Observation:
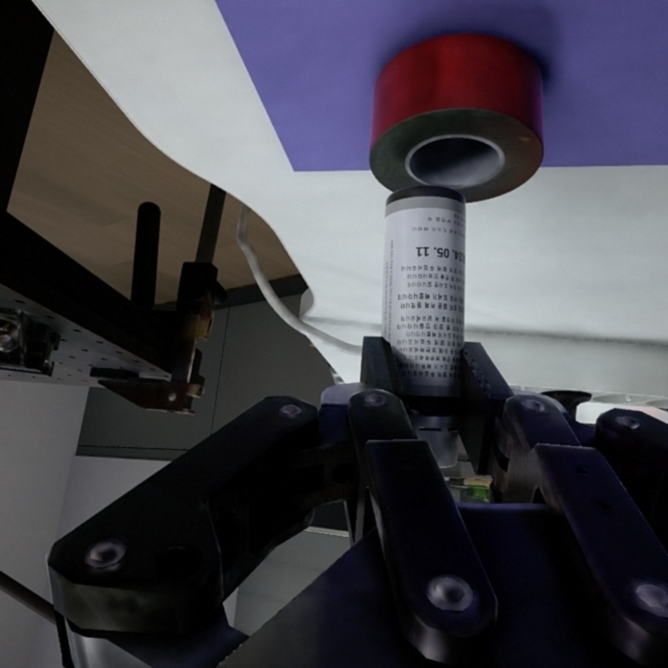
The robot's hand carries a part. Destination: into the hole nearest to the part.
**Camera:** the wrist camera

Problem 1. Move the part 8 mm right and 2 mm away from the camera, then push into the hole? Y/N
No. Swing the part's back end 9° toward the camera, pivoting on its leading end. Then make that move, and slide it straight in.
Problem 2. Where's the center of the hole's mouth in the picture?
[454, 164]
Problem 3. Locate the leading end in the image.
[425, 197]
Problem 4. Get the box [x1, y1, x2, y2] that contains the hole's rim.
[409, 137, 499, 186]
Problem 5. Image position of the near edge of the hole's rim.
[456, 137]
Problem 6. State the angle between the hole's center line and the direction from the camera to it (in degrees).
58°
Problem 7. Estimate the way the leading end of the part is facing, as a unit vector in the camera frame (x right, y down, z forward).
[0.04, -0.99, 0.11]
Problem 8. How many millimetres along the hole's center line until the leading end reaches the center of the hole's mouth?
12 mm
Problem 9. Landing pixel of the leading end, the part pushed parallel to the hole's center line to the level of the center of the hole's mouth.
[427, 161]
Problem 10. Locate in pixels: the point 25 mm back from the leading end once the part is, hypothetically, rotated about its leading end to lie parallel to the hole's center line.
[421, 275]
